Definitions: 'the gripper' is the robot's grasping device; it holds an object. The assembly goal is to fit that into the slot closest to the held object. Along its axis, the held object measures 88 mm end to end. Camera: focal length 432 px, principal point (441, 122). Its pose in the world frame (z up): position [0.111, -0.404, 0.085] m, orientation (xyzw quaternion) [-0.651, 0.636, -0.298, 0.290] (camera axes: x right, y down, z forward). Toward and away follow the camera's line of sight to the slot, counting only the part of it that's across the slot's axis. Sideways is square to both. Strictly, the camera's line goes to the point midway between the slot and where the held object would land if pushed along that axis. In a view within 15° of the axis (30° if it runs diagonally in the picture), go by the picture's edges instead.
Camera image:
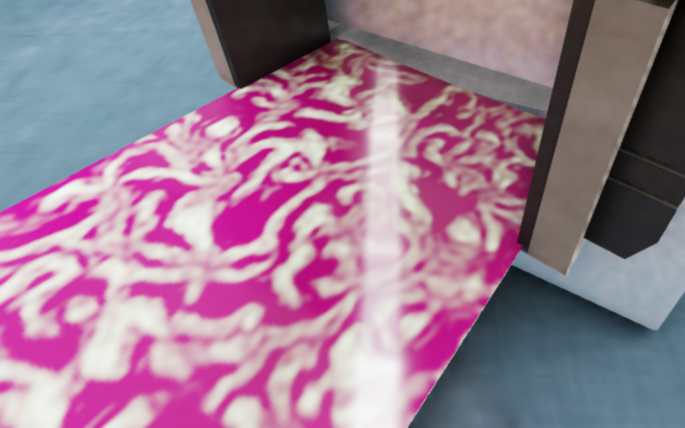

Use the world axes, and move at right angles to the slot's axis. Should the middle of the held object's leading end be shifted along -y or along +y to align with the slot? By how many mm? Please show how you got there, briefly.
Move right ≈ 0.1 mm, along [-0.39, -0.74, -0.54]
Move to the far side ≈ 0.1 mm, along [0.26, 0.48, -0.84]
y: 0.1 × -0.74 + 0.1 × 0.48 = 0.0 mm
Final answer: 0.0 mm
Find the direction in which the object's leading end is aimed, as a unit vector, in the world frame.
[0.83, -0.56, -0.01]
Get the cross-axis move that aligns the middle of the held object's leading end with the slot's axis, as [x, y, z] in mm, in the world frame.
[0.0, 0.0, -0.1]
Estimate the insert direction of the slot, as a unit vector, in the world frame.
[0.88, -0.47, 0.00]
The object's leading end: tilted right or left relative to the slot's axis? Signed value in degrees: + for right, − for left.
+5
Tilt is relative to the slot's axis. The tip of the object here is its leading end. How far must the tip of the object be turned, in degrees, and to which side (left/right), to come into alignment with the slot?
5 degrees, left
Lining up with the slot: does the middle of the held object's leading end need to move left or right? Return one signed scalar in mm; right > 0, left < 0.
+0.1
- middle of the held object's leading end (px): (445, 80)
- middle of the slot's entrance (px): (453, 72)
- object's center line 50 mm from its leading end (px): (198, 280)
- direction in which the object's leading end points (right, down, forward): [0.57, -0.52, 0.63]
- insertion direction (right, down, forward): [0.48, -0.57, 0.67]
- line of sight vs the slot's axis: 42 degrees
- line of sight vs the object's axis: 47 degrees
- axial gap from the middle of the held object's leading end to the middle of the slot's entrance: 3.3 mm
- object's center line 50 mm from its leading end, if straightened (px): (230, 306)
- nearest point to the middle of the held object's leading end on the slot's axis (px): (445, 81)
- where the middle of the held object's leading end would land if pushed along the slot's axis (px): (453, 71)
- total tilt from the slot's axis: 6 degrees
